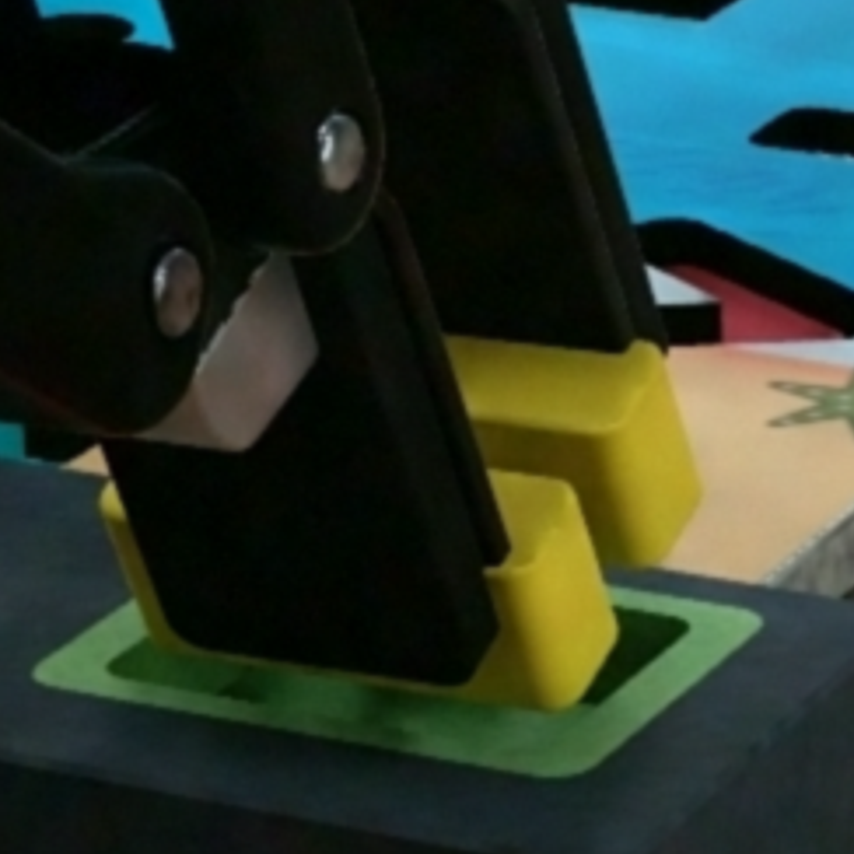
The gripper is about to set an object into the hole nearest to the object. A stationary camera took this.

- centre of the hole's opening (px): x=400, y=646
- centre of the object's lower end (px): x=428, y=567
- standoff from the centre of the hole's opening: 5.9 mm
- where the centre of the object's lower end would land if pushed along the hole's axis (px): x=431, y=650

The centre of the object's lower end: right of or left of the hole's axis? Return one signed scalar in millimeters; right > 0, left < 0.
2.0

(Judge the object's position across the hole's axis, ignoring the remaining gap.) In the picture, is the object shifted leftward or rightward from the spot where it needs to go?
It's shifted rightward.

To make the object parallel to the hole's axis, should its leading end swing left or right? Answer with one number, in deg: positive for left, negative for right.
12

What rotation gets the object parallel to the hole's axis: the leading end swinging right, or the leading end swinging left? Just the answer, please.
left

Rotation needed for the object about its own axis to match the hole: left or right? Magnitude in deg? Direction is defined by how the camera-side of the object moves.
right, 1 deg

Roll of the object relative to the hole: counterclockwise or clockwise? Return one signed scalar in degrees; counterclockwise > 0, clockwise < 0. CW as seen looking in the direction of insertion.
-1

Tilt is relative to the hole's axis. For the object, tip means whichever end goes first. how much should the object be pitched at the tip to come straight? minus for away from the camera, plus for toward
+19°

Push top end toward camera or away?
away
